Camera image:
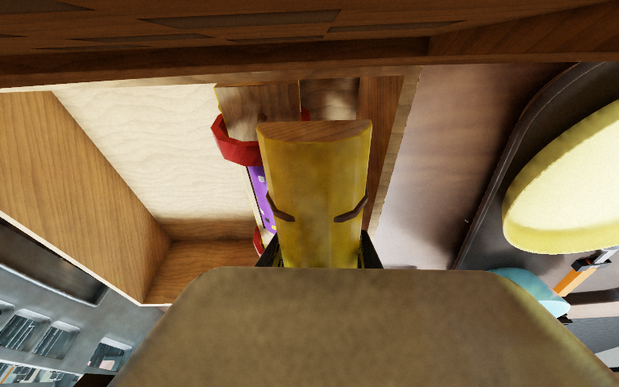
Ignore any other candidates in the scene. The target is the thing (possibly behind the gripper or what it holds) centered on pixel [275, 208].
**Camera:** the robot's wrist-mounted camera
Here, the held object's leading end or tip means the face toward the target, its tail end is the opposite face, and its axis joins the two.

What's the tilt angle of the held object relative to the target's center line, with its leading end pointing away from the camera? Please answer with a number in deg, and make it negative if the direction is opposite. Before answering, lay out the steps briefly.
Leading end at (319, 250)
10 mm back along its center line: (318, 264)
If it were straight, that would be at (320, 266)
The difference has a component of 1.2 px towards the camera
At about 0.92 px/mm, that's 1.2 / 0.92 = 1.3 mm
Its tail end leans asin(1.3 / 10) = 7° that way, so its leading end points away from the camera
So: 7
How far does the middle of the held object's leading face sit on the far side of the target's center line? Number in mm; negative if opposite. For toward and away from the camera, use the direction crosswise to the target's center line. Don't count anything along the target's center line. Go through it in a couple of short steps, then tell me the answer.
Leading end at (319, 250), target at (275, 208)
Gap along the axis ≈ 32.3 mm
Pushed straight on, it lands at (317, 208)
Its miss has a component of 2.1 px towards the camera
Scale that way ≈ 0.99 px/mm
Offset = 2.1 / 0.99 = 2.1 mm
So: -2.1
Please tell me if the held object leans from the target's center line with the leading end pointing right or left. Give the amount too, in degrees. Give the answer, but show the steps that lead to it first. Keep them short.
Leading end at (319, 250)
10 mm back along its center line: (318, 264)
If it were straight, that would be at (320, 266)
The difference has a component of 1.8 px left
At about 1.84 px/mm, that's 1.8 / 1.84 = 1.0 mm
Its tail end leans asin(1.0 / 10) = 6° that way, so its leading end points right
So: Right, 6°
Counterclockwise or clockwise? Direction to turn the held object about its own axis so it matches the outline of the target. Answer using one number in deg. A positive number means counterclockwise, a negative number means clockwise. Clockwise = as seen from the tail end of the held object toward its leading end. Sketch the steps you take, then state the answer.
Across its leading end, its midline runs from (280, 249) to (359, 251)
Matched to the target, that would run from (280, 248) to (359, 251)
So it's rolled about 1° counterclockwise
So: -1
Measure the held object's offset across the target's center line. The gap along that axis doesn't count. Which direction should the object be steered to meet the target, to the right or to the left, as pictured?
It should be steered to the left.
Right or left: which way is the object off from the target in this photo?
It's off to the right.
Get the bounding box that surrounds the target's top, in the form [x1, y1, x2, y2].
[260, 172, 287, 235]
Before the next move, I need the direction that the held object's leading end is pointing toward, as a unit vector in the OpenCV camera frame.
[0.08, -0.60, 0.80]
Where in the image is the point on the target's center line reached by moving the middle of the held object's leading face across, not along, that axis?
(270, 250)
